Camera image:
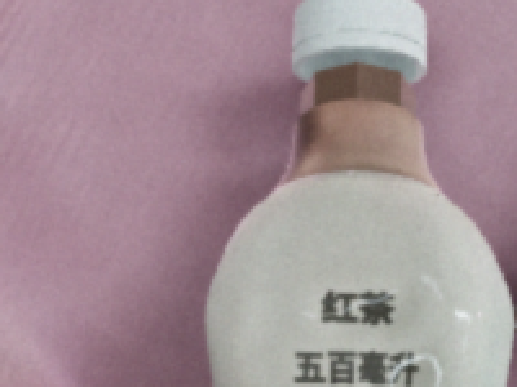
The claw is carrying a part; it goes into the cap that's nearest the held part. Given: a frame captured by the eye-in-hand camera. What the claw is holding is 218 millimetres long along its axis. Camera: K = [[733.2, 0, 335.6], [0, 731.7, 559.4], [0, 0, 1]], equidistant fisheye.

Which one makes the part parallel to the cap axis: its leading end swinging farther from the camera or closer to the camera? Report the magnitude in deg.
Closer, 13.6°
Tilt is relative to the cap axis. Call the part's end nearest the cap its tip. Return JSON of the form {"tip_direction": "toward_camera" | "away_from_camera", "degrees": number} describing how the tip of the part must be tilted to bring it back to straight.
{"tip_direction": "toward_camera", "degrees": 13.6}
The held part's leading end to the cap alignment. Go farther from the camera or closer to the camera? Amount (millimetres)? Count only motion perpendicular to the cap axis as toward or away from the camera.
Farther, 3.7 mm
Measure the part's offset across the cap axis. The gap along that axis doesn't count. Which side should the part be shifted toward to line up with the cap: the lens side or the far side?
the far side
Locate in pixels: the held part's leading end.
(358, 92)
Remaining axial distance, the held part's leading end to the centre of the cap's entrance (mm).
7.1 mm
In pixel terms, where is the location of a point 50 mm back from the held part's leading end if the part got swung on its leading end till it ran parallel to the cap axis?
(355, 302)
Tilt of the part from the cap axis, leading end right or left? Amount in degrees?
Left, 0.2°
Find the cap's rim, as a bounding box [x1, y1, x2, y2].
[301, 49, 417, 88]
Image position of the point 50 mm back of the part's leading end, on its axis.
(356, 292)
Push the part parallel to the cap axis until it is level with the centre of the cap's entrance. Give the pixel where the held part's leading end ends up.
(358, 64)
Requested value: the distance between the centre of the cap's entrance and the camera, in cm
18.3 cm
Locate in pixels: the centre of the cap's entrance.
(359, 70)
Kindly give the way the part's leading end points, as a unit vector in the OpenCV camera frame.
[0.01, -1.00, -0.07]
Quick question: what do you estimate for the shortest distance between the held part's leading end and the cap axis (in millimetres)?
3.7 mm
